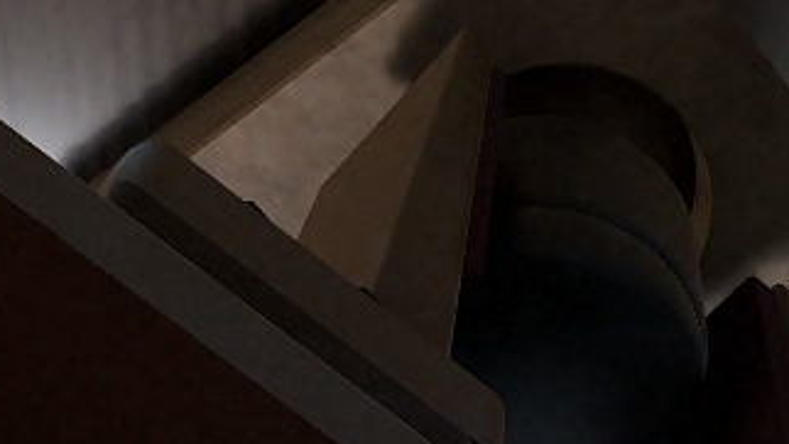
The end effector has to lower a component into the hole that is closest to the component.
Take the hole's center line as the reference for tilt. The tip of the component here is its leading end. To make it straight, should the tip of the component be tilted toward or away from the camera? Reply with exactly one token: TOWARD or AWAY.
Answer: AWAY
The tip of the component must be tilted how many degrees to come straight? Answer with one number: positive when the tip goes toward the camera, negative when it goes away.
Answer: -7.5°
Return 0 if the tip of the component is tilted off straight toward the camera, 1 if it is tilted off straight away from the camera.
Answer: 0
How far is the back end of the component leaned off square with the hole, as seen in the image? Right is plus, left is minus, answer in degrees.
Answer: -7.8°
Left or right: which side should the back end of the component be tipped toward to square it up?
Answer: Right
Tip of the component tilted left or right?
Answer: Right
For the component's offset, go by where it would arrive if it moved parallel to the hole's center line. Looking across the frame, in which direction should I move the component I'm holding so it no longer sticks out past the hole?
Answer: To the right.
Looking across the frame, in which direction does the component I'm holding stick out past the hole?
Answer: To the left.
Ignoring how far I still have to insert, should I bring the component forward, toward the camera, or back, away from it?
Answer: I should bring it back.
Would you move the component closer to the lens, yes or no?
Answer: No
